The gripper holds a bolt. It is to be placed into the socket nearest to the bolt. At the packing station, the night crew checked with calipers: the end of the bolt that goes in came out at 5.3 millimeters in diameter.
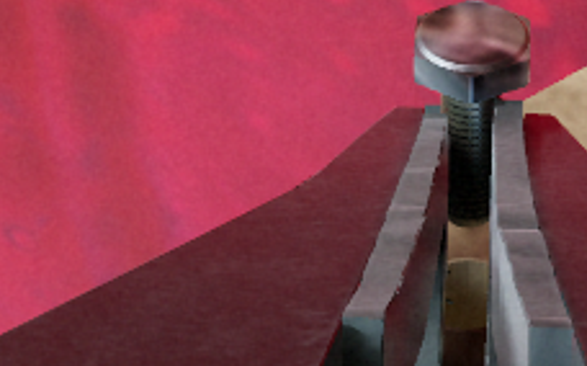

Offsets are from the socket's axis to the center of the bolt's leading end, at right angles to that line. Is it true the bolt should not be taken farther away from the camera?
Yes

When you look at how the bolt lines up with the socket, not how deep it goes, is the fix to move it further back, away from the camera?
No

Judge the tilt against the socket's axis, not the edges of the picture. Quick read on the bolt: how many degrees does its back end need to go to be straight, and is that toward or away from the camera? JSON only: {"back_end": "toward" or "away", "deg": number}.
{"back_end": "toward", "deg": 4.4}
